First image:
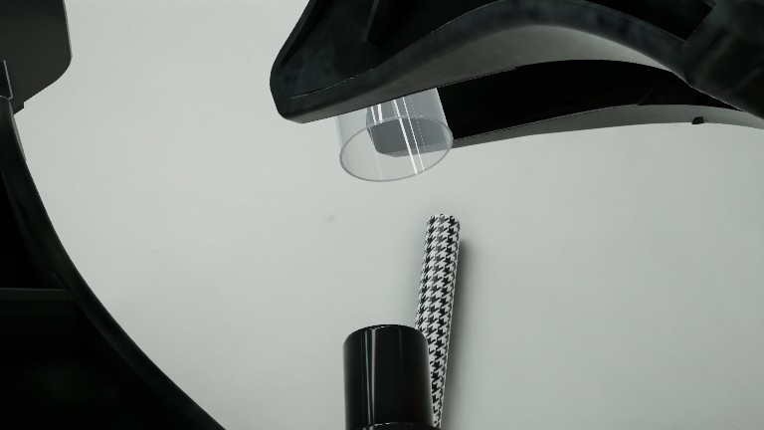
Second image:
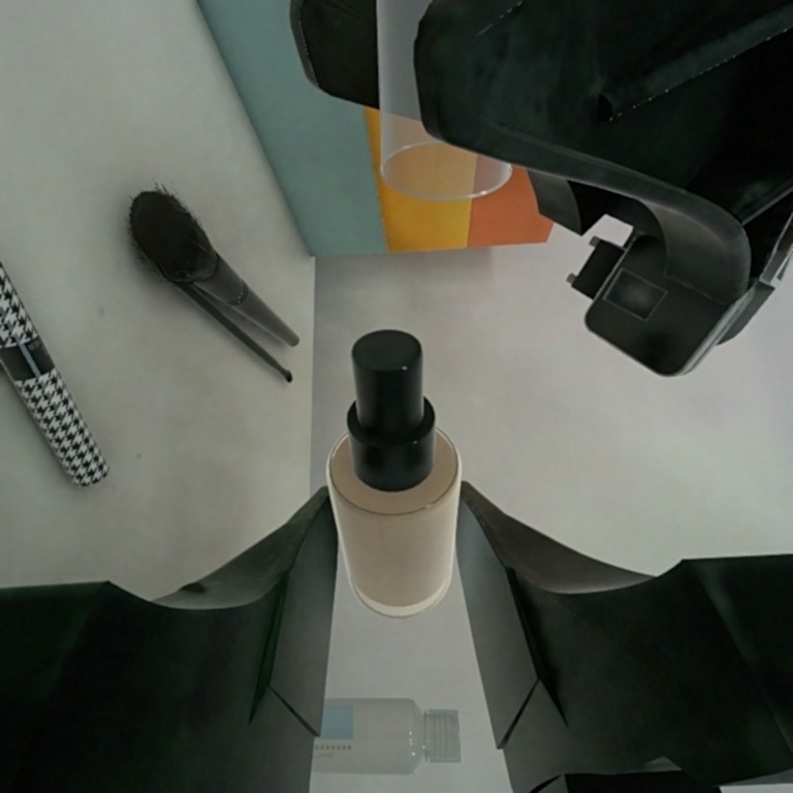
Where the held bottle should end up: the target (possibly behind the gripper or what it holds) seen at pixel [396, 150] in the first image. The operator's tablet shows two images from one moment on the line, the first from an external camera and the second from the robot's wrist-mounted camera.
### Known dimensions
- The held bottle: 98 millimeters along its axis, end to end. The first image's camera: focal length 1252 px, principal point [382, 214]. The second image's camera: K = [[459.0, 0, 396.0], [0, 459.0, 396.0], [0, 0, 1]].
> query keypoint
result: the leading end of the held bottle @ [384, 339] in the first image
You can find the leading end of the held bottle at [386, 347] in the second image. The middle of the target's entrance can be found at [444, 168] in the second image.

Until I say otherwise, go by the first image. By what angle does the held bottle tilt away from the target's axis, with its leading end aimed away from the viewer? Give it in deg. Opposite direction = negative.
1.6
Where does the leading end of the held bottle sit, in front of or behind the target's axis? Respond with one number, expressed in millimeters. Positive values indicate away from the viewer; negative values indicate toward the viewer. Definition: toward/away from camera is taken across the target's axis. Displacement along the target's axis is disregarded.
10.1
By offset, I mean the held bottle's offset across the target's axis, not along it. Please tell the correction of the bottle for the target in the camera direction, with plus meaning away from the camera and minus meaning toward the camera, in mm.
-10.1 mm
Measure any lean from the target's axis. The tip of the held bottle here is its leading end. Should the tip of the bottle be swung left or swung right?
It should be swung left.
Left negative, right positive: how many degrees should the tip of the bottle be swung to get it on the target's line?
-8.0°
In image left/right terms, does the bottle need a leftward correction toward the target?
No
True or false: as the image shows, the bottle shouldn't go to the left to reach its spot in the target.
True
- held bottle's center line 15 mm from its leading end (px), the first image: [388, 414]
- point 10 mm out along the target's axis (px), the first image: [406, 193]
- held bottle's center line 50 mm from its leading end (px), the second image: [394, 487]
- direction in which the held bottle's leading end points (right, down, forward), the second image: [-0.03, -0.74, -0.67]
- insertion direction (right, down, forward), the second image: [-0.03, -0.64, -0.77]
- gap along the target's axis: 34.1 mm
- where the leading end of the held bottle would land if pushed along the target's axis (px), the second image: [377, 194]
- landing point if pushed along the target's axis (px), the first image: [352, 187]
